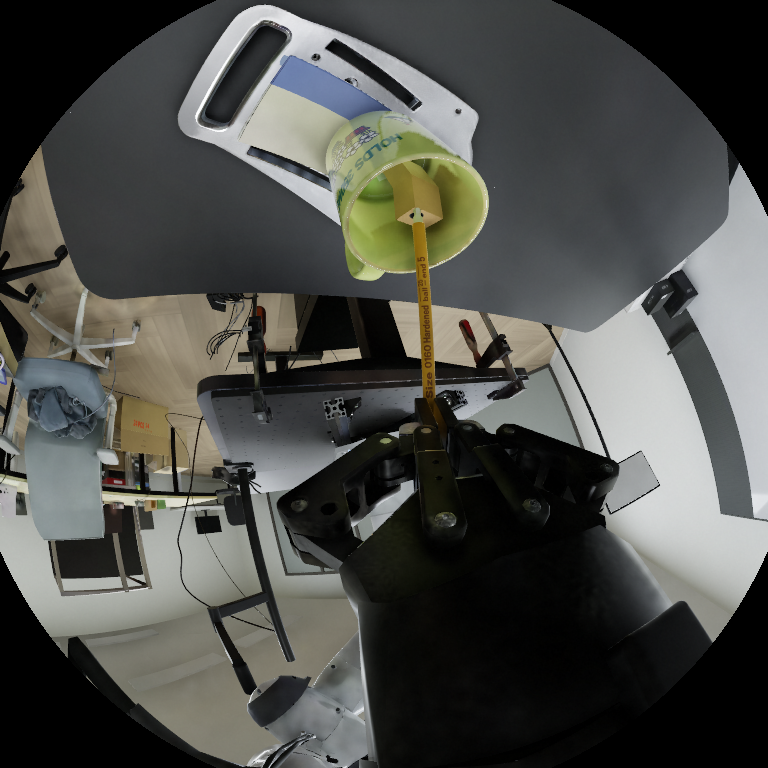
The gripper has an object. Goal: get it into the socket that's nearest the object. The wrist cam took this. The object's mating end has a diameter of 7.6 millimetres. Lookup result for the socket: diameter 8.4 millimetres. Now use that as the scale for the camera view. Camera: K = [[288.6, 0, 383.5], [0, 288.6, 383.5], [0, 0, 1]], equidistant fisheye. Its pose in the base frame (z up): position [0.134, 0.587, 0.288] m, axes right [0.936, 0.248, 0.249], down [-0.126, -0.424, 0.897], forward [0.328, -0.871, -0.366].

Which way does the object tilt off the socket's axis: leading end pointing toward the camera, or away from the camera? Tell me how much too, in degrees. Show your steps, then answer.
If it were straight, the object would be seen about 57° from end-on
It's seen about 62° from end-on
Its tail end leans 62 - 57 = 5° away from the camera, so its leading end points toward the camera
=> toward, 5°

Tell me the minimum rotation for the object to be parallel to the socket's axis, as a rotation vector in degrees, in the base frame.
[-5, -2, -1]

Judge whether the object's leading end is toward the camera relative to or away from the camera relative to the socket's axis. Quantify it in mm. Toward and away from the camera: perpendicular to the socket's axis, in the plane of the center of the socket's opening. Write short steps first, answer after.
Leading end at (416, 208), socket at (416, 215)
Gap along the axis ≈ 1.9 mm
Pushed straight in, it lands at (416, 206)
Its miss has a component of 9.3 px toward the camera
Scale that way ≈ 0.8 px/mm
Offset = 9.3 / 0.8 = 11.6 mm
=> toward, 11.6 mm

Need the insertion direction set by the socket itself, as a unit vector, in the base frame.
[0.07, 0.43, -0.90]

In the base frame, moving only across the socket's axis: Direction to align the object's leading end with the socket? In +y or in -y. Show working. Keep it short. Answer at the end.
Move right ≈ -0.7 mm, along [0.88, 0.40, 0.26]
Move away from the camera ≈ 11.6 mm, along [0.47, -0.81, -0.35]
y: -0.7 × 0.4 + 11.6 × -0.81 = -9.7 mm
=> -y

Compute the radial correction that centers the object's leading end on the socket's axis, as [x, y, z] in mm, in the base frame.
[4.9, -9.7, -4.2]

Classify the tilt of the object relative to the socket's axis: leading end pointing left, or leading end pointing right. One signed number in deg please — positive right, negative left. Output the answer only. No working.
0

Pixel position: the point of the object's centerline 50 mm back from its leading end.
(423, 283)

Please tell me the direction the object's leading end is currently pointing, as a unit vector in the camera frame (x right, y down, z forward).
[-0.06, -0.99, -0.12]

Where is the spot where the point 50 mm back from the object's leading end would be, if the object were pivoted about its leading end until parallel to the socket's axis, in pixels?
(424, 281)

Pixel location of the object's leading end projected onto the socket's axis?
(416, 217)
